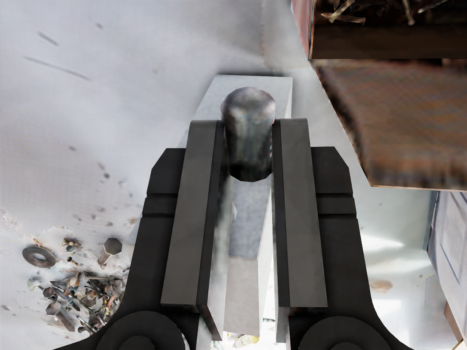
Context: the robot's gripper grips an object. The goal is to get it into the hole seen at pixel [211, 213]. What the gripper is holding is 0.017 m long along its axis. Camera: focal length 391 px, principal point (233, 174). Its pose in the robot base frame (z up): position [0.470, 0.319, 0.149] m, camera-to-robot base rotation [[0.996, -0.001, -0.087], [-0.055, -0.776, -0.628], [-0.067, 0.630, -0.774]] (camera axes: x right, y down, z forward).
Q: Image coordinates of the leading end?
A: (250, 164)
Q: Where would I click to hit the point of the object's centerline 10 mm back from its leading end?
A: (248, 128)
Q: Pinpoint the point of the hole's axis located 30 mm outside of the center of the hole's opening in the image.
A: (198, 106)
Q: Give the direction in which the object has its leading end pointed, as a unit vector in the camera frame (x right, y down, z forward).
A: [0.07, 0.69, 0.72]
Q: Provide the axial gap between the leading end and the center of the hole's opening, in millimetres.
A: 17.1 mm
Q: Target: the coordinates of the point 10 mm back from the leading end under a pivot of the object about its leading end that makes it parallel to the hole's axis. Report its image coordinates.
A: (249, 124)
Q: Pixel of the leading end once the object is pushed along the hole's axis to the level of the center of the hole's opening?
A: (252, 220)
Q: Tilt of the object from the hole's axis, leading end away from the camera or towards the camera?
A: Away
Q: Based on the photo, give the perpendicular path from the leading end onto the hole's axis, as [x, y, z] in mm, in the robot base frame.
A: [-10.2, 0.0, -2.2]
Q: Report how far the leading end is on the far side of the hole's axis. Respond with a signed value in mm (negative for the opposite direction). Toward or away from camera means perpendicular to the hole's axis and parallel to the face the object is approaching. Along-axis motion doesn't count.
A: -3.5
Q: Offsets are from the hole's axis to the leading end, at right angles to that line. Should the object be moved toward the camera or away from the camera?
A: away from the camera
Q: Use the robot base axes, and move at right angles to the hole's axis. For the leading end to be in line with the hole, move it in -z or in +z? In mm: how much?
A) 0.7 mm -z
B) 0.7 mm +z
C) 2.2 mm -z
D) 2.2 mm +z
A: C
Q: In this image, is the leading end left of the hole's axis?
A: No
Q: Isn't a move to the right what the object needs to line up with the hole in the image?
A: No
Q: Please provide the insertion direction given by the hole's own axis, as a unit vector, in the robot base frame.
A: [0.00, -1.00, 0.00]
